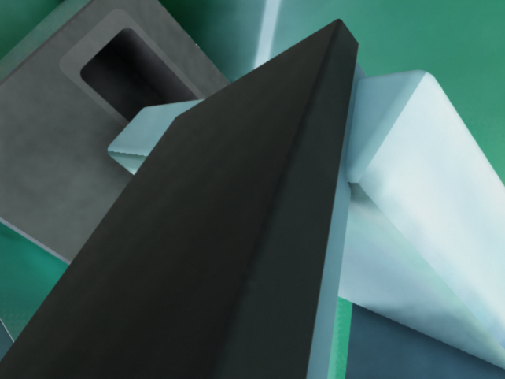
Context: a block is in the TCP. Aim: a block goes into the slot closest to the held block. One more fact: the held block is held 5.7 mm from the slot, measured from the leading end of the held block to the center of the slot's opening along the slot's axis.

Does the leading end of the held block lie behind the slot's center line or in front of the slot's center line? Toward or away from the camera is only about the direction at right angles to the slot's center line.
Behind
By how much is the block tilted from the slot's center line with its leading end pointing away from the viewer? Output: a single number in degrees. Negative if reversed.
3
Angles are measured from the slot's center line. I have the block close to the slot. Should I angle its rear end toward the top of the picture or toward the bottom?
Bottom
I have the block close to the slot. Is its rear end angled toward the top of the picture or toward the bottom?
Top
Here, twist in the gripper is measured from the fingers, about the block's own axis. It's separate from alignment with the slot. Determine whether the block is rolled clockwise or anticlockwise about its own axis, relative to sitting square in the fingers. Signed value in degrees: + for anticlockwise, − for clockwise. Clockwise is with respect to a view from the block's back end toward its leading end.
0
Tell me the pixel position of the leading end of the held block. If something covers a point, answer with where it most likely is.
[185, 179]
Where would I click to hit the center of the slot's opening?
[166, 111]
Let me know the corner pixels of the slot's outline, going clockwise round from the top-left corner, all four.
[76, 73], [127, 24], [238, 141], [200, 186]
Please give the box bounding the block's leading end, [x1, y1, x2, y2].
[102, 104, 253, 246]
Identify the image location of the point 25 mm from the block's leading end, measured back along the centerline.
[228, 188]
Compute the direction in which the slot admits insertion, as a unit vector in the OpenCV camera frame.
[-0.61, -0.13, 0.78]
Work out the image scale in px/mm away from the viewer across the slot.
3.6
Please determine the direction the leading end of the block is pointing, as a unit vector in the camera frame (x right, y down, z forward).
[-0.59, -0.04, 0.80]
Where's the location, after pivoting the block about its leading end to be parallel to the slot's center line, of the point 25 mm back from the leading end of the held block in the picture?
[230, 198]
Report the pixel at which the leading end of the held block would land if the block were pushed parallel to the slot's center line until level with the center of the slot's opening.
[177, 175]
